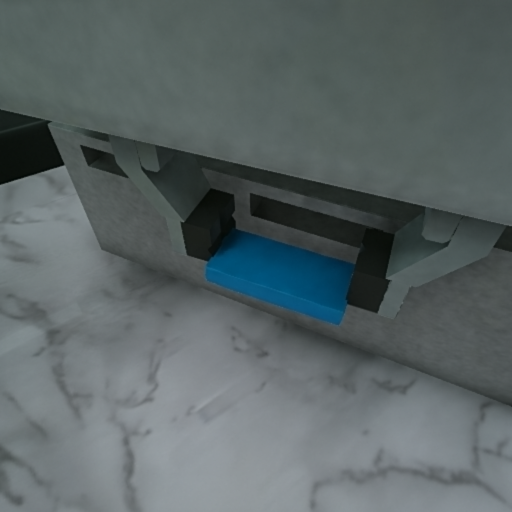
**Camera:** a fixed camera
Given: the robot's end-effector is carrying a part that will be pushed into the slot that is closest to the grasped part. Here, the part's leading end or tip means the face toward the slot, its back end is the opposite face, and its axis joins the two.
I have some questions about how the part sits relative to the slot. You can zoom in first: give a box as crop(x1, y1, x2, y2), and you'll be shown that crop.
crop(200, 130, 430, 360)
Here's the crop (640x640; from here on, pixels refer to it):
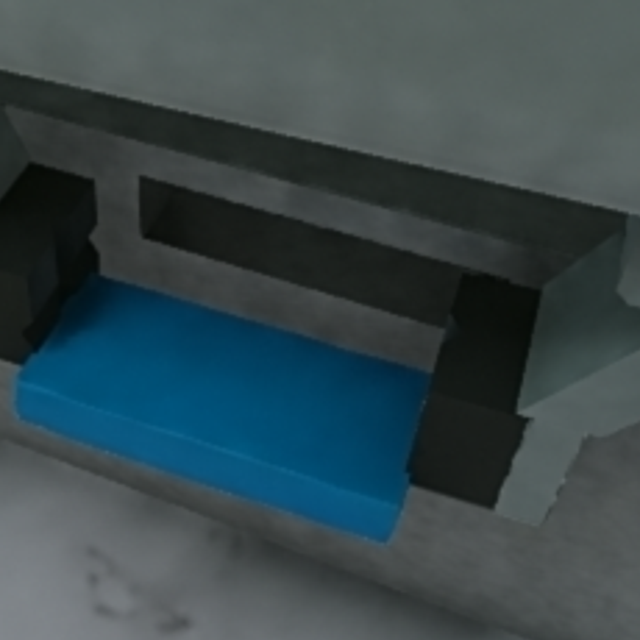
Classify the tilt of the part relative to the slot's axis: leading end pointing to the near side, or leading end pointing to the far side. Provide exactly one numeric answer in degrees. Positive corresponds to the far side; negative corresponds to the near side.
2
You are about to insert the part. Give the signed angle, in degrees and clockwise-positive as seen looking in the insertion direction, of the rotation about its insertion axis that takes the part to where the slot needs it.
-2°
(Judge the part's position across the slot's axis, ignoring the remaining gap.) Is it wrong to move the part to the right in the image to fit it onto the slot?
No
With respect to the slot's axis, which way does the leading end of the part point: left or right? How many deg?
left, 3°
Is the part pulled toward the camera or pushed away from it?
pushed
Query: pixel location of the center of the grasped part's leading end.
[253, 340]
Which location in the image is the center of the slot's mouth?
[310, 257]
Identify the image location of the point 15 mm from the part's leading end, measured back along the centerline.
[211, 431]
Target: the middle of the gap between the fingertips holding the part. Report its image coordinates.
[235, 393]
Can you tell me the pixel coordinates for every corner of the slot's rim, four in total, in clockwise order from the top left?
[137, 174], [511, 280], [491, 343], [139, 237]
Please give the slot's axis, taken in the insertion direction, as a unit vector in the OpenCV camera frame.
[0.43, -0.66, 0.62]
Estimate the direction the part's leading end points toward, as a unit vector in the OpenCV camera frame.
[0.37, -0.66, 0.65]
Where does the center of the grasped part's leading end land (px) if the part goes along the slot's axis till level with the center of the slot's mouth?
[291, 273]
